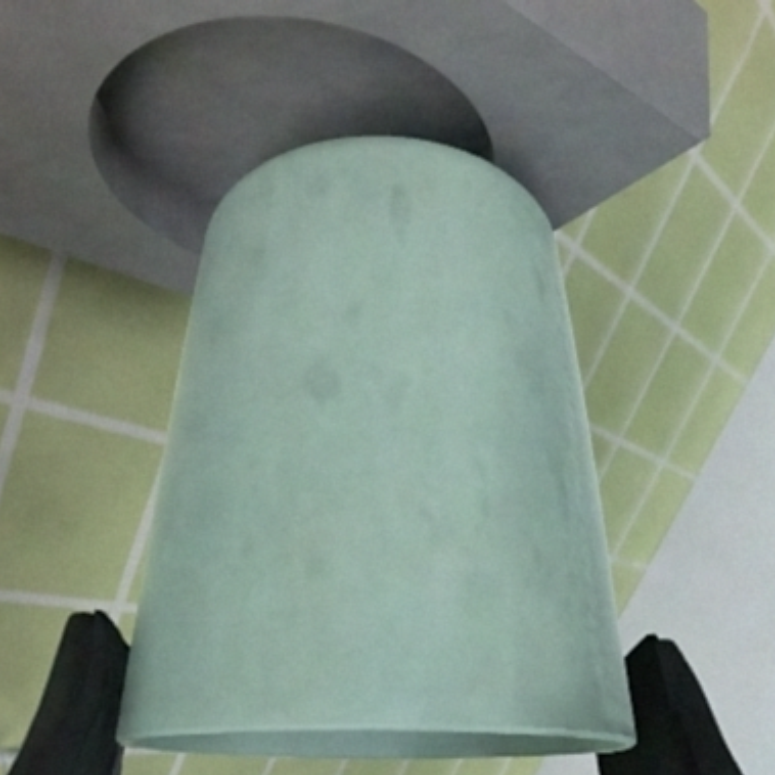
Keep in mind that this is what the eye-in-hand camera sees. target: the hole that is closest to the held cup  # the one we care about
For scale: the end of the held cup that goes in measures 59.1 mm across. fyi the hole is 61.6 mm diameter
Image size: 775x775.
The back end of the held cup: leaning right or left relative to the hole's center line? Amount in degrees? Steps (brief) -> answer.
Leading end at (381, 249)
50 mm back along its center line: (380, 540)
If it were straight, that would be at (377, 545)
The difference has a component of 1.6 px right
At about 6.28 px/mm, that's 1.6 / 6.28 = 0.3 mm
Its back end leans asin(0.3 / 50) = 0° that way
Final answer: 0°
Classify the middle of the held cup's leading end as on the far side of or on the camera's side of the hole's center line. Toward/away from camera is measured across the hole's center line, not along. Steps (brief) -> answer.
Leading end at (381, 249), hole at (297, 176)
Gap along the axis ≈ 6.6 mm
Pushed straight in, it lands at (381, 212)
Its miss has a component of 29.9 px away from the camera
Scale that way ≈ 3.78 px/mm
Offset = 29.9 / 3.78 = 7.9 mm
Final answer: far side
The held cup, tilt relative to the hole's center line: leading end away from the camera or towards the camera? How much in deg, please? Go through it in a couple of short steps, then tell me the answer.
Leading end at (381, 249)
50 mm back along its center line: (380, 540)
If it were straight, that would be at (377, 545)
The difference has a component of 4.8 px towards the camera
At about 1.4 px/mm, that's 4.8 / 1.4 = 3.4 mm
Its back end leans asin(3.4 / 50) = 4° that way, so its leading end points away from the camera
Final answer: 4° away
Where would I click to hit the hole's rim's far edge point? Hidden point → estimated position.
(303, 278)
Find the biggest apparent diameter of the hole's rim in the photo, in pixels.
408
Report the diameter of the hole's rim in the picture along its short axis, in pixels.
258
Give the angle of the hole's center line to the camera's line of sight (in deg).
56
